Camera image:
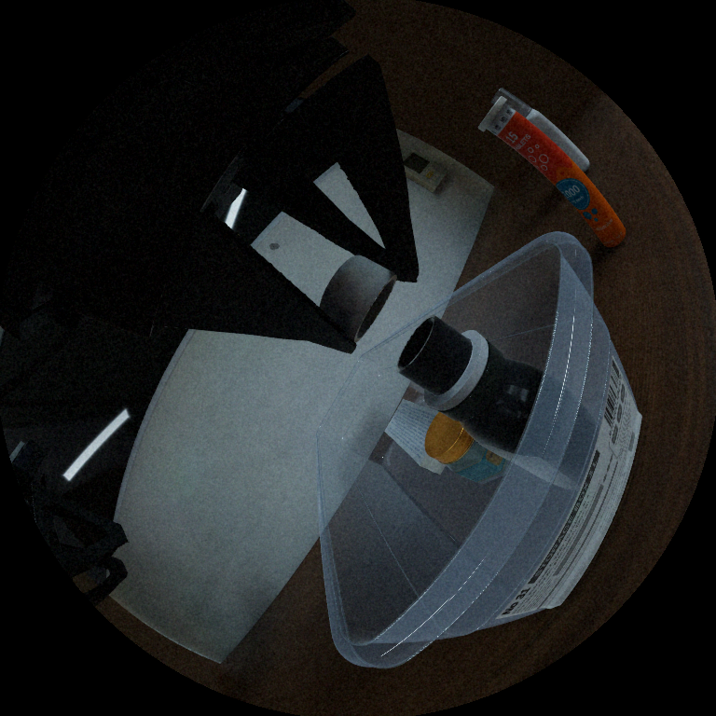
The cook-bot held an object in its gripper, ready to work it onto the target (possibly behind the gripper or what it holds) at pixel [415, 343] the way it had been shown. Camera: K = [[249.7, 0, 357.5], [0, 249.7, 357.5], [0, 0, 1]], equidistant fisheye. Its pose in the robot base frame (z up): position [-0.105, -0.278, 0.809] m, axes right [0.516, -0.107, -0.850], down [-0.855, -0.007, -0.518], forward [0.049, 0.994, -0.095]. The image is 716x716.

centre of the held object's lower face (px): [376, 309]
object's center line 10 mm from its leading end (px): [353, 295]
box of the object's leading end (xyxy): [353, 274, 397, 343]
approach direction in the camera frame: [0.85, 0.52, 0.10]
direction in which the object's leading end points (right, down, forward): [0.84, 0.54, -0.10]
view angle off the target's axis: 75.2°
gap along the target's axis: 15.7 mm
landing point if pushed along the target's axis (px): [411, 331]
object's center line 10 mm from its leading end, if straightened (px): [353, 295]

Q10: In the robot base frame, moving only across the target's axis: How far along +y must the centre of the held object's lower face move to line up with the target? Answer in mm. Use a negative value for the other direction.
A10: -13.9

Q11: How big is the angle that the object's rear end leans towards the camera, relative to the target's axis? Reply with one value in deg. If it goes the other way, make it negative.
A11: -11.1

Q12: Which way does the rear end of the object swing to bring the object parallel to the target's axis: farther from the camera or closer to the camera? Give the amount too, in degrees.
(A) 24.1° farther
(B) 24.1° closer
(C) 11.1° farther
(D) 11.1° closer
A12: D

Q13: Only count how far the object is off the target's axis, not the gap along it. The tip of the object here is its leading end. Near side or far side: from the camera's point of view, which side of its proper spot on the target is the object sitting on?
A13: Far side

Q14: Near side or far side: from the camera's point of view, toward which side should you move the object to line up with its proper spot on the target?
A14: Near side

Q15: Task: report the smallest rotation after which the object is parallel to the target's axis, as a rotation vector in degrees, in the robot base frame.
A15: [11, -2, 0]
